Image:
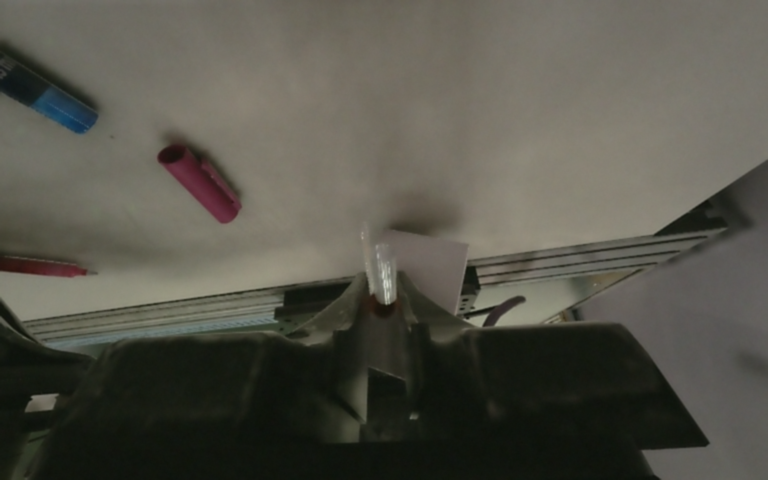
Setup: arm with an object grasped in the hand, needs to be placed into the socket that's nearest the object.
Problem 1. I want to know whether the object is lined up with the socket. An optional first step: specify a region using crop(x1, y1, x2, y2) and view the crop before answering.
crop(320, 220, 460, 360)
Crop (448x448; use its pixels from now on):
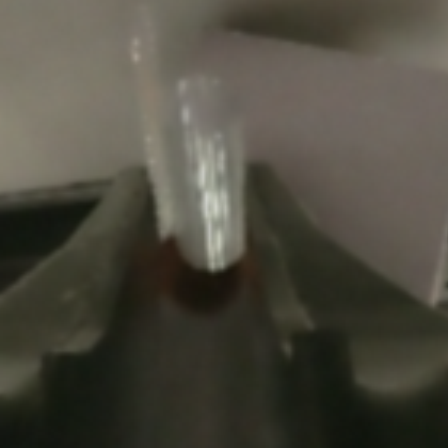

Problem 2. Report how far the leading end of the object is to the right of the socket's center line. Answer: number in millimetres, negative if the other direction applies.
3.5

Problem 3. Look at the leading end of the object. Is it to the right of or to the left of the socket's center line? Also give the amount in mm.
3.5 mm right
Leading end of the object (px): (203, 237)
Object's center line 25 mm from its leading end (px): (194, 150)
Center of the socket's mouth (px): (194, 270)

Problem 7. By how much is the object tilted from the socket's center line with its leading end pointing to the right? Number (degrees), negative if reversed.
-9

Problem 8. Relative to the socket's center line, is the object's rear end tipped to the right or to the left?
Right
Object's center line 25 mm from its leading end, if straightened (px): (165, 192)
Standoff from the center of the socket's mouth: 8.0 mm

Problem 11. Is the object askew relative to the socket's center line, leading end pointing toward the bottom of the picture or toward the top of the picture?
Down

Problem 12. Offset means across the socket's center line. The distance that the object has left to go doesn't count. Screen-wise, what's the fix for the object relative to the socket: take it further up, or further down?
Take it further down on the screen.
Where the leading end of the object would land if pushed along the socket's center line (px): (213, 249)
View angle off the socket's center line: 19°
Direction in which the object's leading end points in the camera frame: [0.05, 0.68, 0.73]
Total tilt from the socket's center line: 19°
